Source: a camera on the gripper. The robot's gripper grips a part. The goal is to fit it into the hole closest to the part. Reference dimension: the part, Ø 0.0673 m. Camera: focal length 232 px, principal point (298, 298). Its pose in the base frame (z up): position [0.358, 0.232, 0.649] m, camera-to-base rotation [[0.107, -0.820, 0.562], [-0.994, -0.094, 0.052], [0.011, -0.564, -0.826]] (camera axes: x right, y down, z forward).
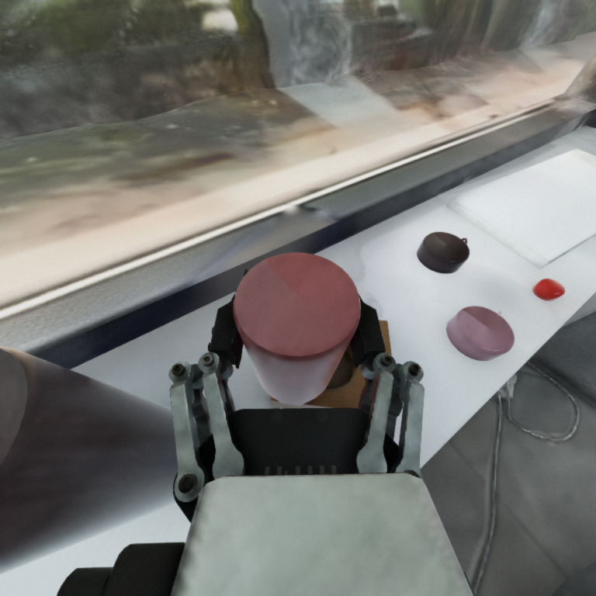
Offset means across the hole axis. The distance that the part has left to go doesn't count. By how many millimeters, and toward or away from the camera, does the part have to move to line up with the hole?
28.5 mm away from the camera.
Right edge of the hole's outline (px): (358, 362)
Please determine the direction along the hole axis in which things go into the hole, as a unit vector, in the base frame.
[0.00, 0.00, -1.00]
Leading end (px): (294, 372)
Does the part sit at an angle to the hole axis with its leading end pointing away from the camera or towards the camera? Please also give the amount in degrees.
0 deg
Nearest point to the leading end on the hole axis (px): (328, 351)
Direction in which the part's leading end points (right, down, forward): [-0.02, 0.57, 0.82]
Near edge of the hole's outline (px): (322, 388)
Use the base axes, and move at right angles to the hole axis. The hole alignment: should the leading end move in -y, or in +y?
-y
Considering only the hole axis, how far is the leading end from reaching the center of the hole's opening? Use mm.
Can't tell exactly from this far: roughly 0 to 21 mm. A closer look would settle it.
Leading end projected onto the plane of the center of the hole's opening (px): (294, 376)
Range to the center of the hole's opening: 26.2 cm
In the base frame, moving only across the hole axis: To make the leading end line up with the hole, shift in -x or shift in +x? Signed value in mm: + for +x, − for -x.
25.4
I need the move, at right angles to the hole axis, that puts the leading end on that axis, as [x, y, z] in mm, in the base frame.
[25.4, -32.7, 0.0]
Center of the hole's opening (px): (326, 356)
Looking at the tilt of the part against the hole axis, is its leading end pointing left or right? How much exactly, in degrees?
1 deg left
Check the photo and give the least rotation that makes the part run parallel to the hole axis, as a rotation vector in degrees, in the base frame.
[-1, 0, 0]
